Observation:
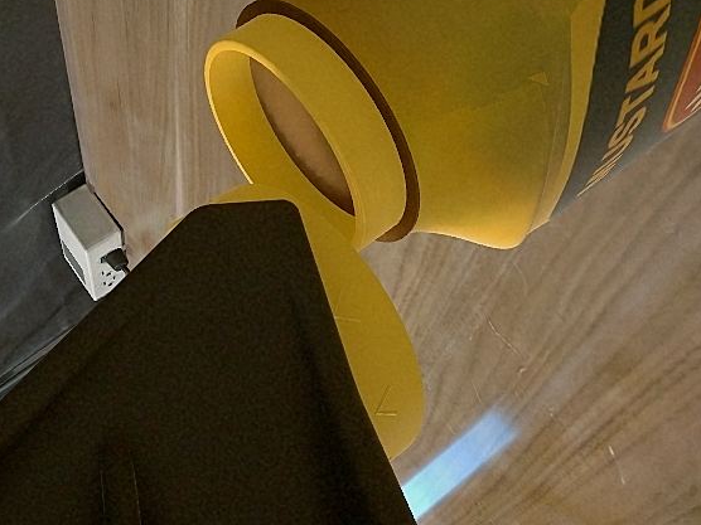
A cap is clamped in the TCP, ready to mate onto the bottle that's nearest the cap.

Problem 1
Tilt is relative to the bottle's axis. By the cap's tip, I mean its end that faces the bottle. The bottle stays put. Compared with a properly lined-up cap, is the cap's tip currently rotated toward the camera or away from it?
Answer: The tip is rotated 9° away from the camera.
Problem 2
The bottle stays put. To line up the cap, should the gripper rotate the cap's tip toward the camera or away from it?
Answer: Rotate the tip 9° toward the camera.
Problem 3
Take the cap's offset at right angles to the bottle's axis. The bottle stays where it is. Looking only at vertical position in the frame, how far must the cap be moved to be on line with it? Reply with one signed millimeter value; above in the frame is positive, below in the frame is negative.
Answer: +21.3 mm
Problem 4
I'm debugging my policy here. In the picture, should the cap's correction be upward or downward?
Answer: Upward
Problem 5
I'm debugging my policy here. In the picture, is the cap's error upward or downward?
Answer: Downward
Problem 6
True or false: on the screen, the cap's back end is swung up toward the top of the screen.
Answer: True
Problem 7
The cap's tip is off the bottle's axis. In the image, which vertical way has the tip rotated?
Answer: Down
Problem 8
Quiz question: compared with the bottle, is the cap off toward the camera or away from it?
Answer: Toward it
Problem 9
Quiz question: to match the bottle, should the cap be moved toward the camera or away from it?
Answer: Away from it
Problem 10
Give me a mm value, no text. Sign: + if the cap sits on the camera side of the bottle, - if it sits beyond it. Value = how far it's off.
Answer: 4.3
